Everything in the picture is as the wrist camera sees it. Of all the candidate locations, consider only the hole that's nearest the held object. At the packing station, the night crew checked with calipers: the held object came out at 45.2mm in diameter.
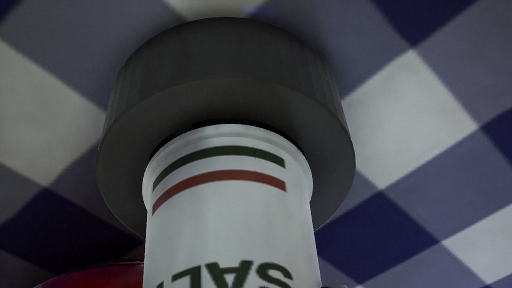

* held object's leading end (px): (228, 185)
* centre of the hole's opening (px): (227, 181)
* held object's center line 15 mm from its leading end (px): (230, 228)
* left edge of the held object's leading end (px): (143, 189)
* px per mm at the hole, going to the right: 3.6
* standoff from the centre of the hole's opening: 4 mm
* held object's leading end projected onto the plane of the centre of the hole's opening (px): (227, 174)
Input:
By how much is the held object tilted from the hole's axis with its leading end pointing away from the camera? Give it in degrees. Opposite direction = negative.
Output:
+1
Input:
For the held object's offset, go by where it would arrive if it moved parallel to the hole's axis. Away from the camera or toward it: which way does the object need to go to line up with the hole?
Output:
away
